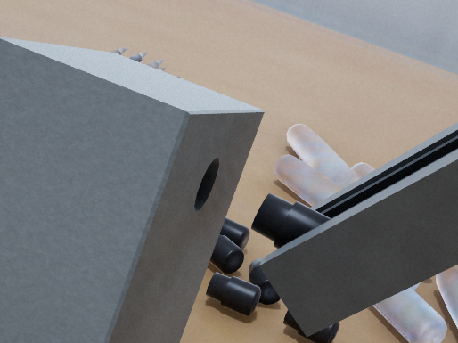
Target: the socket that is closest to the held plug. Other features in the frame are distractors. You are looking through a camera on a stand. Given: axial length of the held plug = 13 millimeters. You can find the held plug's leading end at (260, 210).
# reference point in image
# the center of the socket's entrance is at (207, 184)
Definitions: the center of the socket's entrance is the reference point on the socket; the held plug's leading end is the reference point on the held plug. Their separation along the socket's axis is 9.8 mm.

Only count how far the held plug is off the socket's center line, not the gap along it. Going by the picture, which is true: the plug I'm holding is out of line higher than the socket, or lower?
lower
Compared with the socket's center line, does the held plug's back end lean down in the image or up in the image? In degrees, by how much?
5° down
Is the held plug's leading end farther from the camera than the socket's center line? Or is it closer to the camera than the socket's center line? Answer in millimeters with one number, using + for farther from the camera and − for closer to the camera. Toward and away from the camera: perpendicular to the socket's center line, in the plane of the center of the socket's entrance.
-0.3
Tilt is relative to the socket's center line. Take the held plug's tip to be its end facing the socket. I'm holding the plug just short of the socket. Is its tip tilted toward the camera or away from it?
Toward the camera.
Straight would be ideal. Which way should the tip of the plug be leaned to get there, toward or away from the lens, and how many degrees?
Away from the lens, 3°
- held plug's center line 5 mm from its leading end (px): (288, 225)
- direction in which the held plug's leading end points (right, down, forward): [-0.88, -0.45, 0.16]
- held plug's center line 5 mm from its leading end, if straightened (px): (289, 222)
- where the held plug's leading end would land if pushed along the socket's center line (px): (205, 188)
